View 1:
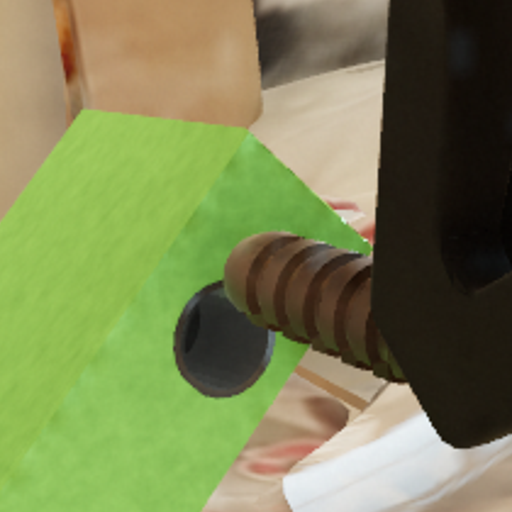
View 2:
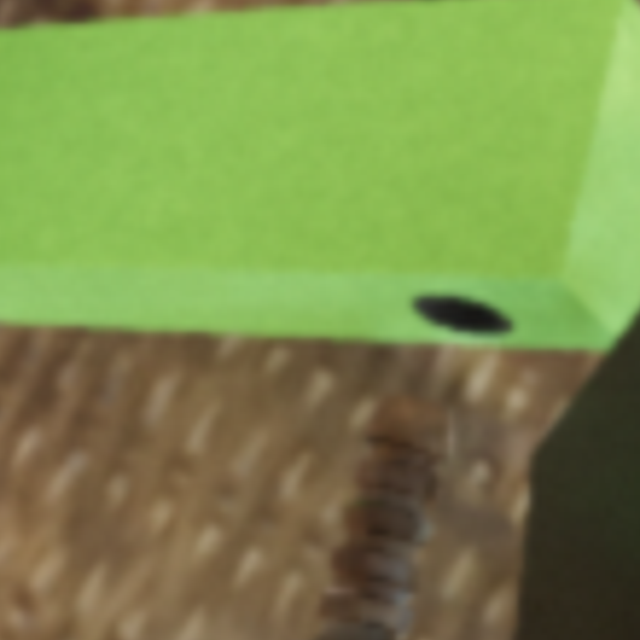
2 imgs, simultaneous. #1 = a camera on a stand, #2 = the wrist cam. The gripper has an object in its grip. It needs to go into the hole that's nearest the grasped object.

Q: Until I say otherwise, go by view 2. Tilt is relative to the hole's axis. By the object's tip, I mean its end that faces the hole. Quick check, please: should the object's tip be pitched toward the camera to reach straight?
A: No
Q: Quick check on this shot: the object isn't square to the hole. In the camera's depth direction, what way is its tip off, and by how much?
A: Toward the camera, 5°
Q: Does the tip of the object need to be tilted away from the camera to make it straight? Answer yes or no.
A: yes
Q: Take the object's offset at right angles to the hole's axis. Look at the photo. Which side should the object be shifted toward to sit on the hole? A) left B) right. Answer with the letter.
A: B
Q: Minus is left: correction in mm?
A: 2.4 mm
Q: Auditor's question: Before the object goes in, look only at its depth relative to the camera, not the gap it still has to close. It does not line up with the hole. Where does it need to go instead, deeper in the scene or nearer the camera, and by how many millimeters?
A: Deeper in the scene, 9.5 mm
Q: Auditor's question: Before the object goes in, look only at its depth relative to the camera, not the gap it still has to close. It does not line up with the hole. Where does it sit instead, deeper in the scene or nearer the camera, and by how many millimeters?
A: Nearer the camera, 9.5 mm
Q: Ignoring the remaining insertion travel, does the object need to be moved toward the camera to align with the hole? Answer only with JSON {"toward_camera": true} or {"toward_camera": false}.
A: {"toward_camera": false}
